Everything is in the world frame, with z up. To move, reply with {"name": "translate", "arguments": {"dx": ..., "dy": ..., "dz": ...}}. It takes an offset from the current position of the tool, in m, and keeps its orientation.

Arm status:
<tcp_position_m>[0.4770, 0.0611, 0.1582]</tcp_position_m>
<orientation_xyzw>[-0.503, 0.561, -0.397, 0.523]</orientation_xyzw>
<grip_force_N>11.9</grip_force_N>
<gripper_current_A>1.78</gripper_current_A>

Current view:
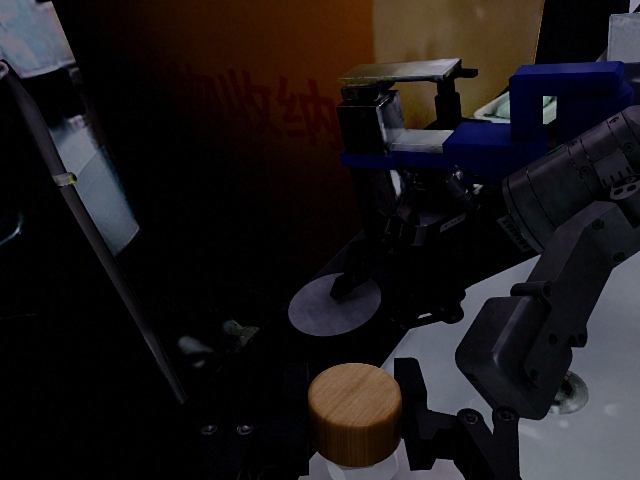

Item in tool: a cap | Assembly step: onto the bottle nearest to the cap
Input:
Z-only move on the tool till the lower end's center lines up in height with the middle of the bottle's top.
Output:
{"name": "translate", "arguments": {"dx": 0.0000, "dy": 0.0000, "dz": -0.0035}}
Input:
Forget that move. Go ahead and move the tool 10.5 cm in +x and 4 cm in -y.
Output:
{"name": "translate", "arguments": {"dx": 0.1050, "dy": -0.0400, "dz": 0.0000}}
